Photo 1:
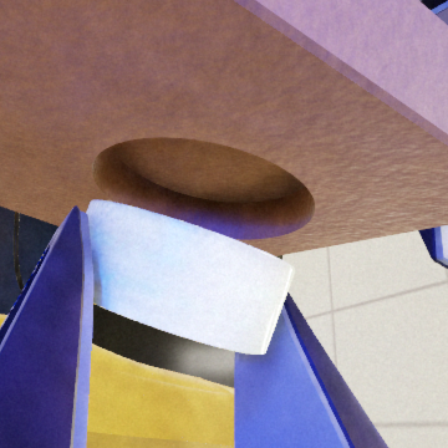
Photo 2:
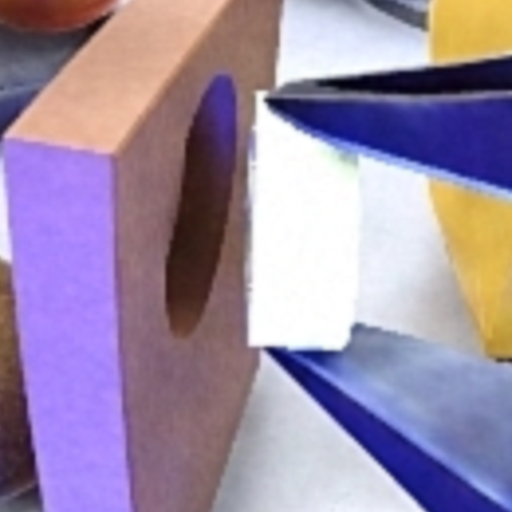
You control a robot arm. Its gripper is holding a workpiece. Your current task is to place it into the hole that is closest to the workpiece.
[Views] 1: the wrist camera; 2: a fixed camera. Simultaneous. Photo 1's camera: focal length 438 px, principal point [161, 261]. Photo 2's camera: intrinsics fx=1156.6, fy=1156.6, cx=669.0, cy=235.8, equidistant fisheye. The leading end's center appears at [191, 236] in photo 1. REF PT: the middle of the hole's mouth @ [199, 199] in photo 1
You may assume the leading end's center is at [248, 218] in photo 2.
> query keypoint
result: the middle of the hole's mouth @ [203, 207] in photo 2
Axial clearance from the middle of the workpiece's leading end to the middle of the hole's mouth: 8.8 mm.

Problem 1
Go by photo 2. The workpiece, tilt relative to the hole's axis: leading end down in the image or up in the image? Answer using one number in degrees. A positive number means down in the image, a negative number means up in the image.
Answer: +7

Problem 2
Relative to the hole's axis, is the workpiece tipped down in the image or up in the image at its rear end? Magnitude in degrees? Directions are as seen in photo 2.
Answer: up, 7°

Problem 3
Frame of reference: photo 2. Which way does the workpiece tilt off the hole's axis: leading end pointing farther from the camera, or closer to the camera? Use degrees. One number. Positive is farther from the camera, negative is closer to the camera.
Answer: -12

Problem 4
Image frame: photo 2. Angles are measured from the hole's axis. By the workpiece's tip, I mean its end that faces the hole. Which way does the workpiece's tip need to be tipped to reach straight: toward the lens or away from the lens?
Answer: Away from the lens, by 12°.
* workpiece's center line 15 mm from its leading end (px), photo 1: [169, 303]
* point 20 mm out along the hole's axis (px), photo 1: [181, 287]
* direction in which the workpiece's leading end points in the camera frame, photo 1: [0.32, -0.95, 0.01]
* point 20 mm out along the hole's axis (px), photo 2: [308, 224]
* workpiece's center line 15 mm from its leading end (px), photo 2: [329, 220]
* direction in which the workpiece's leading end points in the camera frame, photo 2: [-0.92, -0.03, -0.38]
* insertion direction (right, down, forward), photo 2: [-0.97, -0.16, -0.18]
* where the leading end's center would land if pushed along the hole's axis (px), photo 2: [202, 210]
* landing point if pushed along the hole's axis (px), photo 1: [199, 198]

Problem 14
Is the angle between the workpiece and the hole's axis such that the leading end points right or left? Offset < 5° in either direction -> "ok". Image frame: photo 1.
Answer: right

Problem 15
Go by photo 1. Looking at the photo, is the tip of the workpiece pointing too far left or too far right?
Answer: It's pointing too far right.
